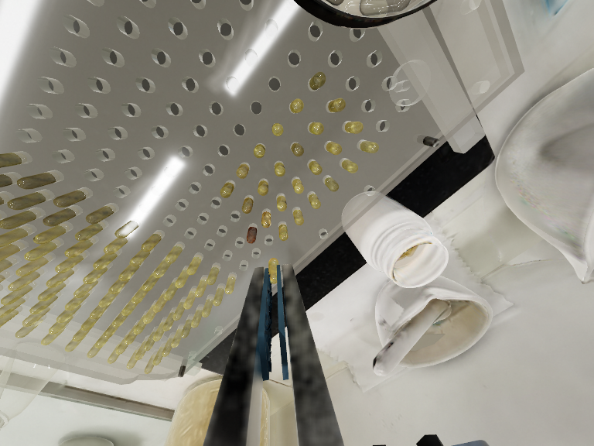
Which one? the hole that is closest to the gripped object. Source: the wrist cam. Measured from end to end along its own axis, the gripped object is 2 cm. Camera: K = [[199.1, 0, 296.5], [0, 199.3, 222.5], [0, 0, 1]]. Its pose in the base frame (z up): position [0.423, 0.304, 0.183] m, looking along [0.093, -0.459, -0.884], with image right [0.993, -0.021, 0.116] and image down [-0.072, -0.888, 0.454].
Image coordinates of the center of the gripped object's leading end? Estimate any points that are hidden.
(273, 259)

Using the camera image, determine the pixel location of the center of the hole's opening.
(269, 242)

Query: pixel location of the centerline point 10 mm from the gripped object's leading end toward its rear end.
(273, 270)

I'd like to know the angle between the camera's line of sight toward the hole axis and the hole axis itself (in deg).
32

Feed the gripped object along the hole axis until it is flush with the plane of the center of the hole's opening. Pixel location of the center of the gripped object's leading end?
(273, 237)

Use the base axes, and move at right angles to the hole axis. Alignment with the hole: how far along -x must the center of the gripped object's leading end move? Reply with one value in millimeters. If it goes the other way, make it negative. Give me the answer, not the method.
3.2

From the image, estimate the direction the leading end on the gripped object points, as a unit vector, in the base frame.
[-0.01, 0.01, -1.00]

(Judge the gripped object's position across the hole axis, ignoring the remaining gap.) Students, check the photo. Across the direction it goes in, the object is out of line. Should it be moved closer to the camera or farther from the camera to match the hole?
Farther

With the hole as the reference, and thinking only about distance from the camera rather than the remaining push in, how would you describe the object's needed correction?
Further from the camera

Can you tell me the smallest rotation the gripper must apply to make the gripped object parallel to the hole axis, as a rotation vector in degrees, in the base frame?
[-1, -1, 0]

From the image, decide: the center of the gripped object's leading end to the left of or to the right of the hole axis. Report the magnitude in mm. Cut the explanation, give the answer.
2.9 mm right

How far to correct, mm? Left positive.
2.9 mm

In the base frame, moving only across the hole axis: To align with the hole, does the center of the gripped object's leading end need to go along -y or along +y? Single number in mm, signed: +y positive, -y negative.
-3.4
